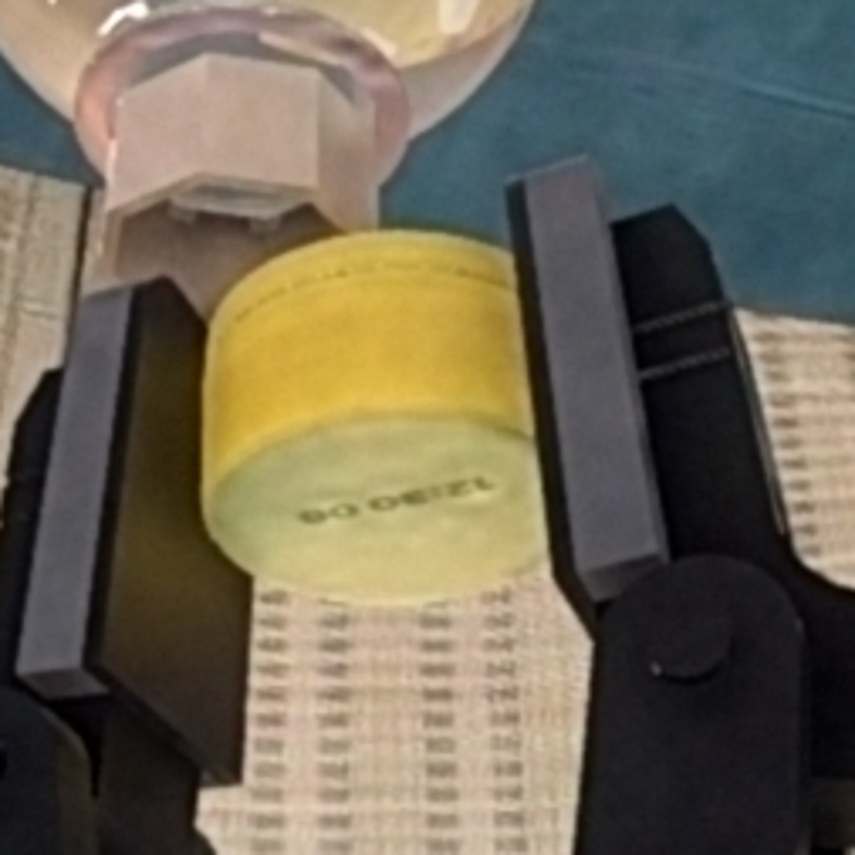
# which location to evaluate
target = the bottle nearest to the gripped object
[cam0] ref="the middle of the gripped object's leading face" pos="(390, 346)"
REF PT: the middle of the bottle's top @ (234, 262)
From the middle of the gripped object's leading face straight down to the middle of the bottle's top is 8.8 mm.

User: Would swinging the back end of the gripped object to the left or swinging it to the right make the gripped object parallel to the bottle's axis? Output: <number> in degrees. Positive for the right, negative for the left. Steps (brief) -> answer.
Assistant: Leading end at (390, 346)
10 mm back along its center line: (395, 446)
If it were straight, that would be at (393, 450)
The difference has a component of 1.2 px to the right
At about 12.67 px/mm, that's 1.2 / 12.67 = 0.1 mm
Its back end leans asin(0.1 / 10) = 1° that way, so its leading end points to the left
Answer: -1
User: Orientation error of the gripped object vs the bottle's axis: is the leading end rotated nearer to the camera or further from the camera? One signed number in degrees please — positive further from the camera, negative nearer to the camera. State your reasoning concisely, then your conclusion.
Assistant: Leading end at (390, 346)
10 mm back along its center line: (395, 446)
If it were straight, that would be at (393, 450)
The difference has a component of 3.6 px nearer to the camera
At about 6.17 px/mm, that's 3.6 / 6.17 = 0.6 mm
Its back end leans asin(0.6 / 10) = 3° that way, so its leading end points further from the camera
Answer: 3
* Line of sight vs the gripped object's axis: 53°
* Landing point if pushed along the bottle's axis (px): (387, 262)
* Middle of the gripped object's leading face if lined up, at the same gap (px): (230, 346)
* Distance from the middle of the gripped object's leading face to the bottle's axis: 13.2 mm
